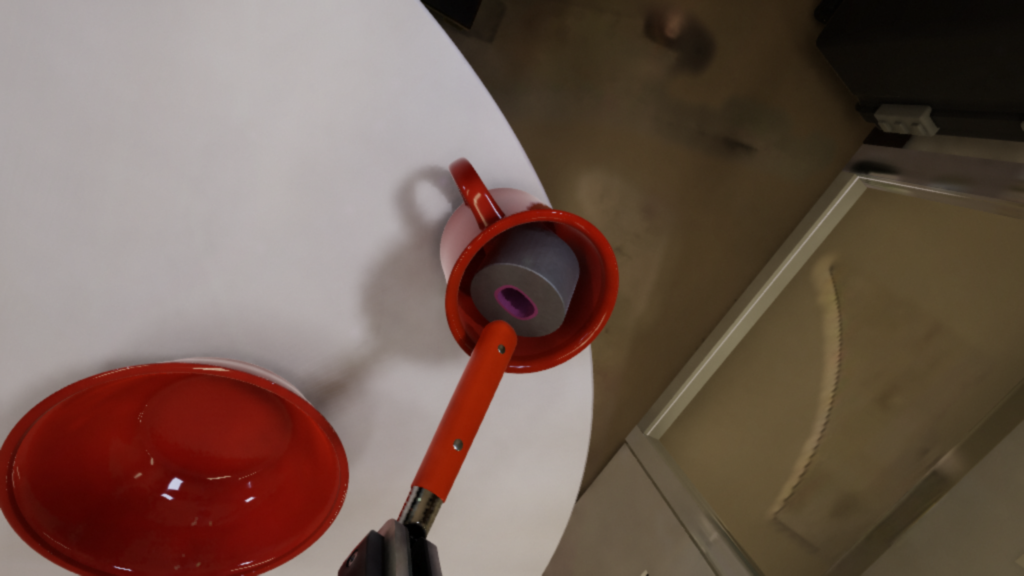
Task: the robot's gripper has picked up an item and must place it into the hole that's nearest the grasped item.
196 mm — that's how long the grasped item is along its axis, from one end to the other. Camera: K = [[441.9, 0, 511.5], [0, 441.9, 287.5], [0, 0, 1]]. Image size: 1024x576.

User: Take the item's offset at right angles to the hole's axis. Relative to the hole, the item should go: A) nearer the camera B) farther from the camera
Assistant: A

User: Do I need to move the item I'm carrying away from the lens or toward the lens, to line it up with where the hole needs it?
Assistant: I need to move it toward the lens.
